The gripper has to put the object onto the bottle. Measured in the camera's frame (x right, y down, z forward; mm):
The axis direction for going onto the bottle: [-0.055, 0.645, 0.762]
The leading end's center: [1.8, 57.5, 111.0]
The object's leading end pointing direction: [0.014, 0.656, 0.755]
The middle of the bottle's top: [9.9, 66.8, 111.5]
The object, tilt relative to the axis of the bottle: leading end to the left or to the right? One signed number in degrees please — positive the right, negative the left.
4
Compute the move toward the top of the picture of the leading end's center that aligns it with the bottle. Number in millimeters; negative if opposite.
-6.8
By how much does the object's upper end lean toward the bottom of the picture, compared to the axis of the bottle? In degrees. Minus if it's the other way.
-1
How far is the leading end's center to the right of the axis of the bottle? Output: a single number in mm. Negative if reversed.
-8.4
